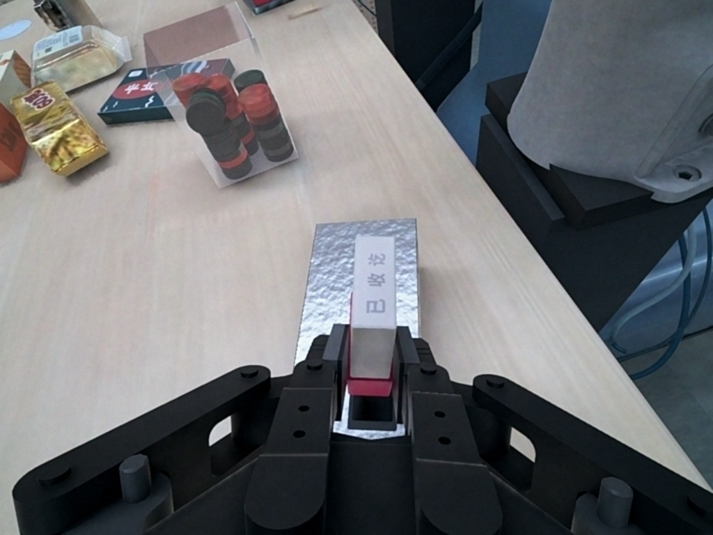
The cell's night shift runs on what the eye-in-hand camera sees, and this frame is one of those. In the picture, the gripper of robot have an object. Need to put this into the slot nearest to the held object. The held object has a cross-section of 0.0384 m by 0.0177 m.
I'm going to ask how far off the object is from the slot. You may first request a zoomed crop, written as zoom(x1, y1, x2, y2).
zoom(220, 220, 470, 470)
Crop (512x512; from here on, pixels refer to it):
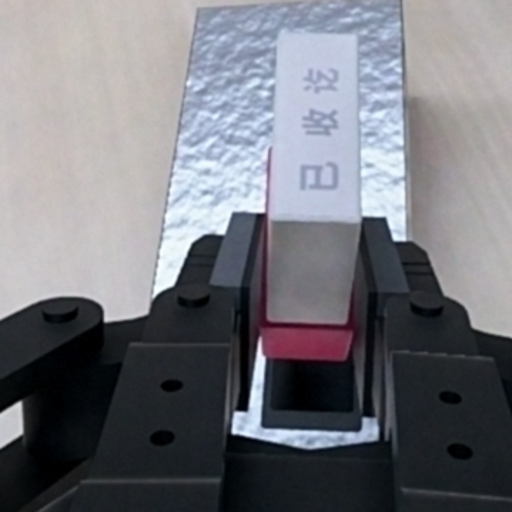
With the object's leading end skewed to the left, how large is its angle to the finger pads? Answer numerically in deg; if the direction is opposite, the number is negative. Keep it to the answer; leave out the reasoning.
+0.5
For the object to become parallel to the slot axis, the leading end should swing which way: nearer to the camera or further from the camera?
Nearer
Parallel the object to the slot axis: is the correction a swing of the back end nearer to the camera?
No
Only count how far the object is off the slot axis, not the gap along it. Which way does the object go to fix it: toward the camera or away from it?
Toward the camera, 4.4 mm.
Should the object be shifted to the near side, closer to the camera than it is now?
Yes
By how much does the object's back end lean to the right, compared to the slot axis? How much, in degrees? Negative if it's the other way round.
+8.5
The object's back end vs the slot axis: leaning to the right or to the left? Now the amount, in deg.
Right, 8.5 deg
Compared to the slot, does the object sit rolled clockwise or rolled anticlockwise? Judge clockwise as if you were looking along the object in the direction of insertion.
Anticlockwise
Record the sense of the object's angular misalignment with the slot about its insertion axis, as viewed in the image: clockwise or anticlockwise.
anticlockwise
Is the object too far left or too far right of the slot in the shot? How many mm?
Right, 2.6 mm
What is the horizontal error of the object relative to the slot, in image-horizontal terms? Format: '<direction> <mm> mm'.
right 2.6 mm
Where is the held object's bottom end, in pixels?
(305, 270)
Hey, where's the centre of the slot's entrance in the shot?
(315, 324)
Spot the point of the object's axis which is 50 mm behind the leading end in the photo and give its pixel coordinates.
(313, 165)
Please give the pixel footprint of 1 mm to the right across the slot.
4.2
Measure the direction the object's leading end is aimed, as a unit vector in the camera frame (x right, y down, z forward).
[0.00, 0.54, 0.84]
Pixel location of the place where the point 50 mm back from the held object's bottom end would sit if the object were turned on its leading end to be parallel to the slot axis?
(263, 161)
